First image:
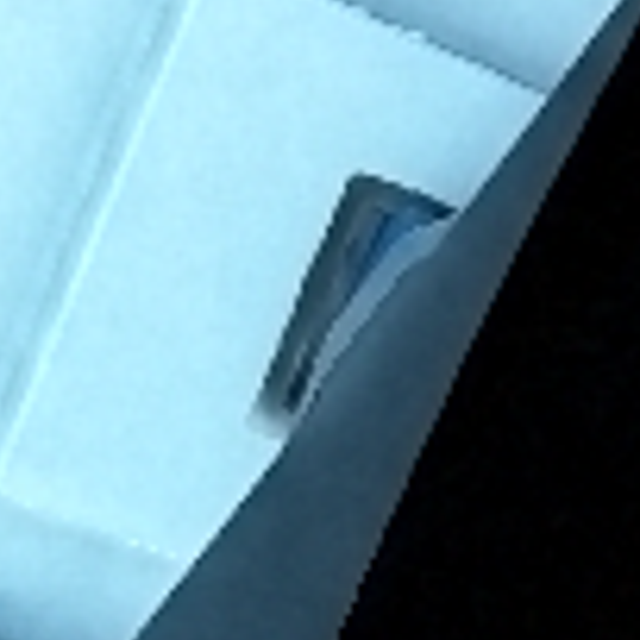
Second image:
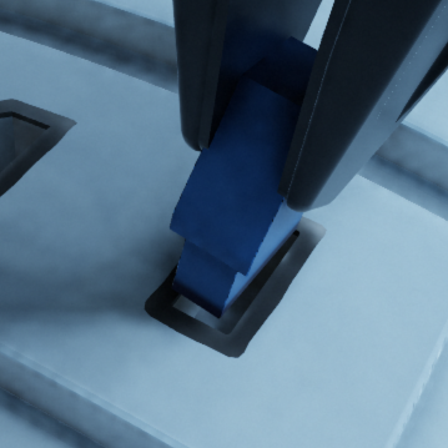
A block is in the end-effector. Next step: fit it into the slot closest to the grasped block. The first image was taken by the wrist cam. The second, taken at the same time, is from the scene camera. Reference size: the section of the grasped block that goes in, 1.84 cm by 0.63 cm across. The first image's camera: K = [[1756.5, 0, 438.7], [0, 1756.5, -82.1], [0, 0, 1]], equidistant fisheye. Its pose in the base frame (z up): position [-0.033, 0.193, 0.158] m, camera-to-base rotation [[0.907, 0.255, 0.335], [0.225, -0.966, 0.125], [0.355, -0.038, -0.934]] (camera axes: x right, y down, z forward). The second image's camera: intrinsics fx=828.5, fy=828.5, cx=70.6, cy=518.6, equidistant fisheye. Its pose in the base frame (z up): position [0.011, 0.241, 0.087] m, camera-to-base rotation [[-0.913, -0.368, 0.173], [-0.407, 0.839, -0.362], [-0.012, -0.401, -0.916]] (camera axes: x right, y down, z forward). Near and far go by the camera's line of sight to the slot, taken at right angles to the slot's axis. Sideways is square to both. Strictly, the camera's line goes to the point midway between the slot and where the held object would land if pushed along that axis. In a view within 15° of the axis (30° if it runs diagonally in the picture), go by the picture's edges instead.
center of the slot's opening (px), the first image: (360, 320)
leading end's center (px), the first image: (370, 326)
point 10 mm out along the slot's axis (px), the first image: (399, 342)
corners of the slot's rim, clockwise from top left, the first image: (365, 202), (440, 233), (355, 437), (279, 409)
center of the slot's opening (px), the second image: (239, 266)
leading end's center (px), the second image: (237, 256)
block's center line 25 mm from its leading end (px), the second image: (298, 87)
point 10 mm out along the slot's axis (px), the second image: (252, 205)
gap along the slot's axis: 1.5 mm
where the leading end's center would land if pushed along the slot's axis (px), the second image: (235, 264)
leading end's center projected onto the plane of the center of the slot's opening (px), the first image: (365, 323)

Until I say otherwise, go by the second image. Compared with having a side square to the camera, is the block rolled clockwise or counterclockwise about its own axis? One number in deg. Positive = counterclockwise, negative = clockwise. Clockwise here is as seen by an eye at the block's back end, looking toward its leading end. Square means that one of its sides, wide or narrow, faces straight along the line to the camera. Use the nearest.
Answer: -15.7

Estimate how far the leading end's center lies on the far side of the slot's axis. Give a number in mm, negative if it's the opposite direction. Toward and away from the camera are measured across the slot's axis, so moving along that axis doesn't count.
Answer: 0.2

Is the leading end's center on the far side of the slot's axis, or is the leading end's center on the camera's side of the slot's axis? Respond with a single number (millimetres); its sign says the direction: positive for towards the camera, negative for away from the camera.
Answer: -0.2

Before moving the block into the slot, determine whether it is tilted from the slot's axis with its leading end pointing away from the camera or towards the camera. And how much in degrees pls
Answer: away, 0.2°

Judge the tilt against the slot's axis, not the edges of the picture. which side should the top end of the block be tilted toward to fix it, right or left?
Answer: left

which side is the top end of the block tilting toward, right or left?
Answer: right

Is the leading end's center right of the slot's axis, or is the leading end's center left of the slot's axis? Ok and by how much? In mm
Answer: left, 0.5 mm

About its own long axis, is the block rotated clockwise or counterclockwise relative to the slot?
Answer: clockwise

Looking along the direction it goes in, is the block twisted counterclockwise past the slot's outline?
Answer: No.
